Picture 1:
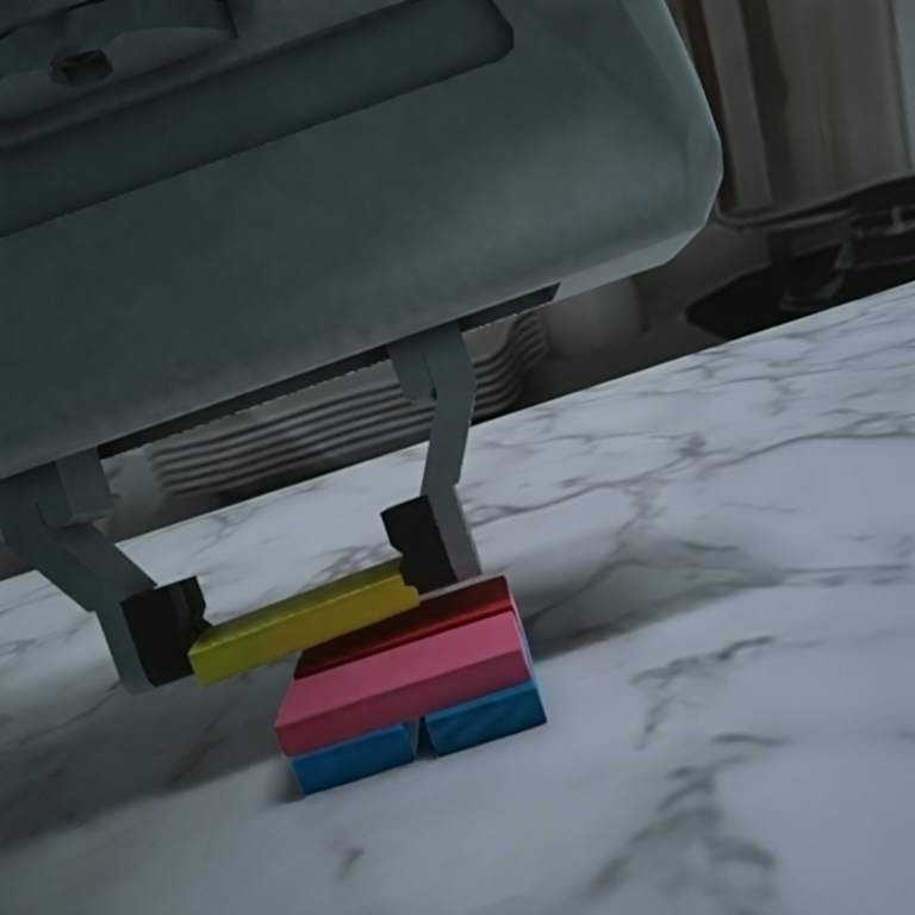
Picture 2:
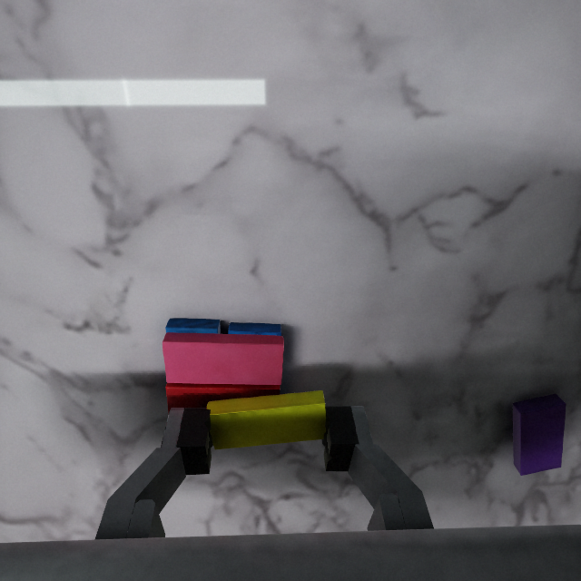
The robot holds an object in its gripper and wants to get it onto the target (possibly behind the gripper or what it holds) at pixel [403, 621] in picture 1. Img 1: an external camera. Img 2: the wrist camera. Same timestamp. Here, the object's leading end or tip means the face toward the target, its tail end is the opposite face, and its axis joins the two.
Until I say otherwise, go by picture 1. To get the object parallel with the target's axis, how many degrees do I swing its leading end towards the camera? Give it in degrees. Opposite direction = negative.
-4
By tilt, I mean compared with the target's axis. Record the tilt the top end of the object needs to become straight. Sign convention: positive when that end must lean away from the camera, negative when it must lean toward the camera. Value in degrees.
-4°
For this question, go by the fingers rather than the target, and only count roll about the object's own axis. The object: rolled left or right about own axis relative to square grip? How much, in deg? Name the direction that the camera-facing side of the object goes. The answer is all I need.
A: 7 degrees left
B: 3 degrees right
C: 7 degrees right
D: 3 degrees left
C
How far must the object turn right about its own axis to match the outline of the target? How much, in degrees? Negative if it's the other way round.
-8
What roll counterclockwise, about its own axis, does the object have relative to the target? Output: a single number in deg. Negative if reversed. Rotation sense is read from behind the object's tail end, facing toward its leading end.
8
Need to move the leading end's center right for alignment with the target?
yes
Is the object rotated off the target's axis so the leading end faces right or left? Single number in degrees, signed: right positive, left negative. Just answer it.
0
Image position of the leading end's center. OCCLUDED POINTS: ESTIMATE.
[314, 634]
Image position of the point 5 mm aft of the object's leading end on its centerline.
[305, 610]
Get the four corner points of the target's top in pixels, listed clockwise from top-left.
[305, 637], [505, 572], [513, 602], [290, 675]
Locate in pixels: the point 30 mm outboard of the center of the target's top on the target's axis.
[352, 477]
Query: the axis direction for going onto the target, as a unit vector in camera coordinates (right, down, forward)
[0.31, 0.94, 0.16]
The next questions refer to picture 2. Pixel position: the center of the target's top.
[223, 407]
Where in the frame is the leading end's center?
[268, 413]
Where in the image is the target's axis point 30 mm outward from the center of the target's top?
[213, 476]
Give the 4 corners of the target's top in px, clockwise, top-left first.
[164, 386], [280, 388], [278, 426], [169, 425]
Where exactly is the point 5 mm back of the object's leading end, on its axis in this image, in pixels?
[268, 423]
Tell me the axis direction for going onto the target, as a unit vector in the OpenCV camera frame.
[-0.04, -0.46, 0.89]
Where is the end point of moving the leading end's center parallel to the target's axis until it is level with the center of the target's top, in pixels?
[268, 406]
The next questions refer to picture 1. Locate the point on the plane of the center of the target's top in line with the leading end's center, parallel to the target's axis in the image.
[319, 649]
